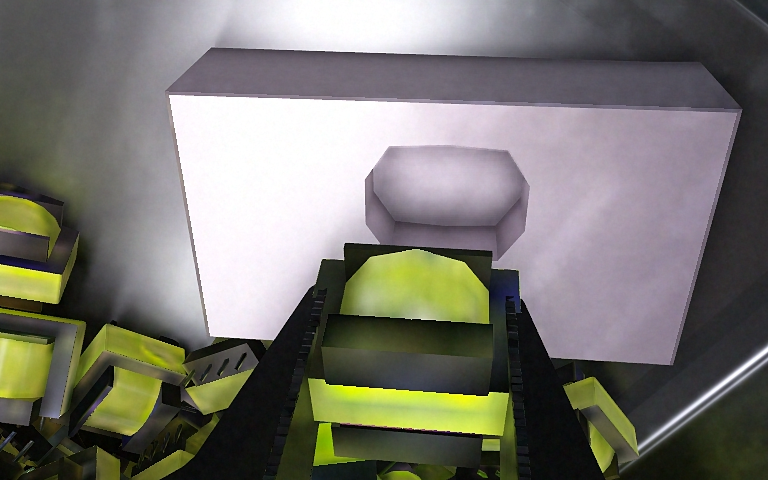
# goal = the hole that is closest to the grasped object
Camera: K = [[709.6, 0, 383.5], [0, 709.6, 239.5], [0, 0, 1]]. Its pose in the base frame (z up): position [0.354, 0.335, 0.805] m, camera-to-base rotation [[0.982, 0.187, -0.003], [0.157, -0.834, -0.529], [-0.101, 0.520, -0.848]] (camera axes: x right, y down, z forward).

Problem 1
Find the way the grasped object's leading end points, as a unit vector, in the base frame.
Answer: [-0.02, 0.16, -0.99]
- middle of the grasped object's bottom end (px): (418, 286)

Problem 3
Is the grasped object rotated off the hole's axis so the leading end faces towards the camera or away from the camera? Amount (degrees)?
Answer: 9° towards

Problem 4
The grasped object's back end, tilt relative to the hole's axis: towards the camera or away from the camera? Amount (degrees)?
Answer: 9° away
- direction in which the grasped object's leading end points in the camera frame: [0.11, -0.65, 0.75]
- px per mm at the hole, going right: 6.4

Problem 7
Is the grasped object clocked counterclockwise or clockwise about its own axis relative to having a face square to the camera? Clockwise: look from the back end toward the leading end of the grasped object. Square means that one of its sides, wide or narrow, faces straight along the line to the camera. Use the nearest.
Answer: counterclockwise
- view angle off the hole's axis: 29°

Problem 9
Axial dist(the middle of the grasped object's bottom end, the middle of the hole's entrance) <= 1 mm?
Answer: no

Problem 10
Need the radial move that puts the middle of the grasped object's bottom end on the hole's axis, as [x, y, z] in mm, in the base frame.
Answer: [3.0, -1.1, 0.0]

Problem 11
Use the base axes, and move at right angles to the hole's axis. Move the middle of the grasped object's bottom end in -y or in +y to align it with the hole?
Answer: -y
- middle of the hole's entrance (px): (445, 205)
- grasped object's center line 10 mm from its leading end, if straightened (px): (413, 336)
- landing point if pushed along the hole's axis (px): (428, 195)

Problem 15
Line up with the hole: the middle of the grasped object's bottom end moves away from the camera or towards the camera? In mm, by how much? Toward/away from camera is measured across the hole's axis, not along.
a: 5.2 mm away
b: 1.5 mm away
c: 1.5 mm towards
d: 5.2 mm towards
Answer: b

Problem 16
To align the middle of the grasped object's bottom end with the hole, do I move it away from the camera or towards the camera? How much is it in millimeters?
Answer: 1.5 mm away
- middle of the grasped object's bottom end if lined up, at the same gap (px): (440, 297)
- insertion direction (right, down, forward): [0.10, -0.52, 0.85]
